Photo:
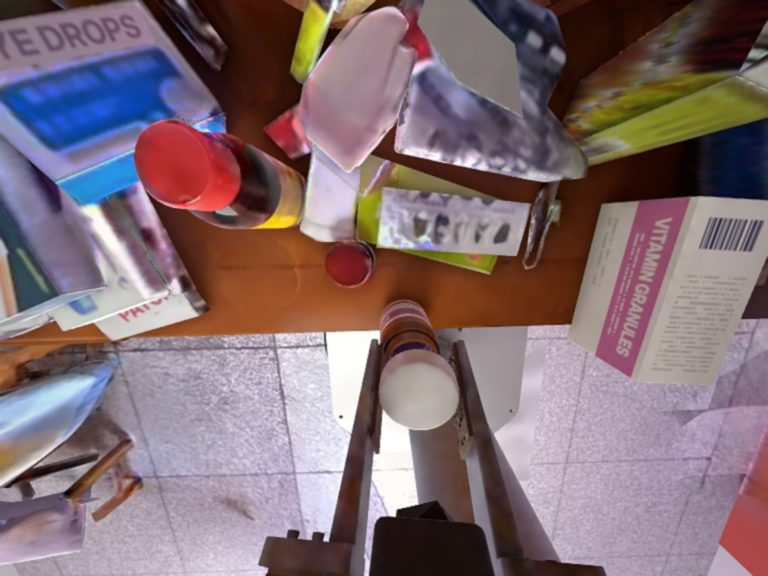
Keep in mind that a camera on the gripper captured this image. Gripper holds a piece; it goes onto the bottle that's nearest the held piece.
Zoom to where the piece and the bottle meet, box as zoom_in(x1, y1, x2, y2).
zoom_in(350, 300, 470, 420)
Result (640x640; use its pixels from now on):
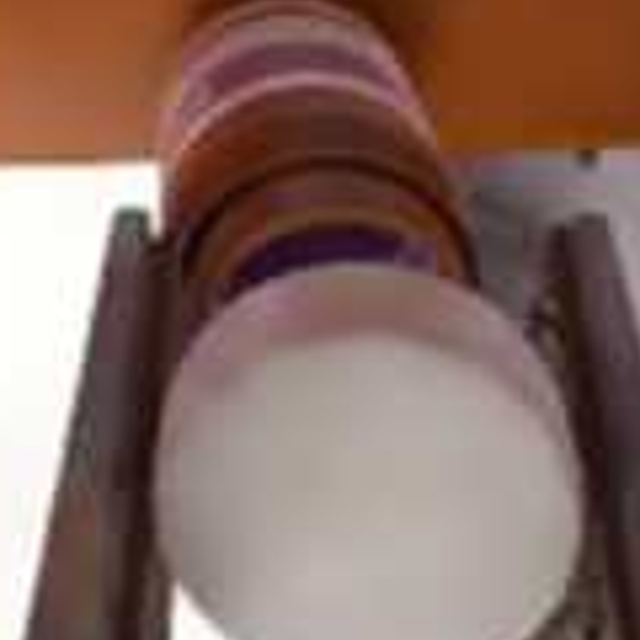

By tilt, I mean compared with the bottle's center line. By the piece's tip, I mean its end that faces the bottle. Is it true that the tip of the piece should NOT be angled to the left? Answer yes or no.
no

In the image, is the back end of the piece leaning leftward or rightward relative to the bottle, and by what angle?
Leftward, 6°
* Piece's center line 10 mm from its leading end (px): (366, 514)
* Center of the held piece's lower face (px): (362, 443)
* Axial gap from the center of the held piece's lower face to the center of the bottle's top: 17.5 mm
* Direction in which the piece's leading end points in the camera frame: [0.09, -0.25, 0.96]
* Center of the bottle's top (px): (336, 344)
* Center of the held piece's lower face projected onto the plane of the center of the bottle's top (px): (338, 342)
